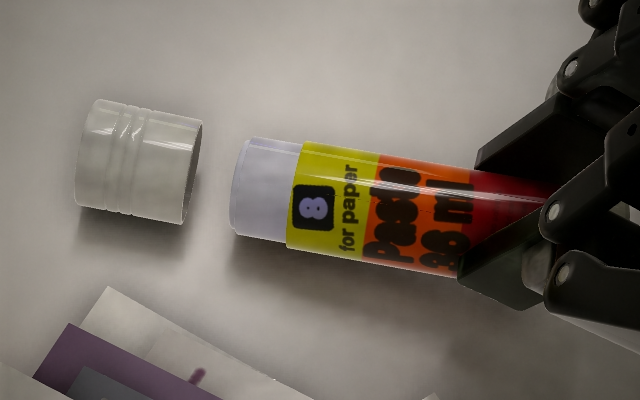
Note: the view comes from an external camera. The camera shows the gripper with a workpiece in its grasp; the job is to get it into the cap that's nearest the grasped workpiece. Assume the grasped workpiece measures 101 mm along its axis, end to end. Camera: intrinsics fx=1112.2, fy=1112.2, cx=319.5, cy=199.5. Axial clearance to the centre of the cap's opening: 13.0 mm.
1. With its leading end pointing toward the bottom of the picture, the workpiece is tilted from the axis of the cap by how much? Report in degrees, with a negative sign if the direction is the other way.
1
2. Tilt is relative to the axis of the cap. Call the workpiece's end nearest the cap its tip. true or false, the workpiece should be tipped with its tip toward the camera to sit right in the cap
true
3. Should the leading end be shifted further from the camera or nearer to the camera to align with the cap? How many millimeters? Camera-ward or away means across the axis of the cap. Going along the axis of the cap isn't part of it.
Can't tell exactly from this view: somewhere between 11 mm nearer and 5 mm further. A closer look or another angle would help.
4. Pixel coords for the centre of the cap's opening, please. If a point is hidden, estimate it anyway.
[192, 172]
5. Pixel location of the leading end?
[238, 184]
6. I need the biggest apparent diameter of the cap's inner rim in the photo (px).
99 px
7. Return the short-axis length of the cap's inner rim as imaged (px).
8 px
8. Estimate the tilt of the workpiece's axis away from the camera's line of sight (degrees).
81 deg
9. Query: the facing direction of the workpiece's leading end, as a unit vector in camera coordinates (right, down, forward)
[-0.98, -0.17, 0.08]
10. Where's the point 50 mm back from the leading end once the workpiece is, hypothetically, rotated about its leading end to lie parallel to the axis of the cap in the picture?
[419, 220]
